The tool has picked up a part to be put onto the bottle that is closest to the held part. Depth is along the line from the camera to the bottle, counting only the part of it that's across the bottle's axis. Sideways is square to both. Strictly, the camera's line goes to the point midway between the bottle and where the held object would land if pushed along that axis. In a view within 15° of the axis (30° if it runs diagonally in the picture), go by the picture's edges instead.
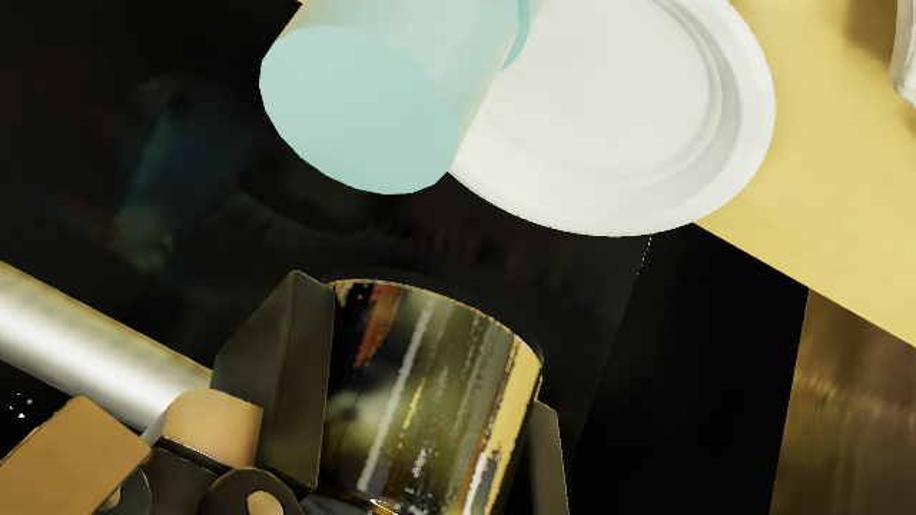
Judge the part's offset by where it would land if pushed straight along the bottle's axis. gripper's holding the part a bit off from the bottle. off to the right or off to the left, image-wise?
to the right
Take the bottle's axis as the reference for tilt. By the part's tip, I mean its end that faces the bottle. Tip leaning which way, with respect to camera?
Toward the camera.
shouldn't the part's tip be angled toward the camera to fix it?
no
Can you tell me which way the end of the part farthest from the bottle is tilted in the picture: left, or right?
Right
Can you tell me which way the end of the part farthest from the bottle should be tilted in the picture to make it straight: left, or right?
Left
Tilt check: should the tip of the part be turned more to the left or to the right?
right
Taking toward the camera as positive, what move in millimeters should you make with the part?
15 mm
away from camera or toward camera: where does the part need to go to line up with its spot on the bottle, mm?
toward camera, 15 mm
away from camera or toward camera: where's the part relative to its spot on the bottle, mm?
away from camera, 15 mm
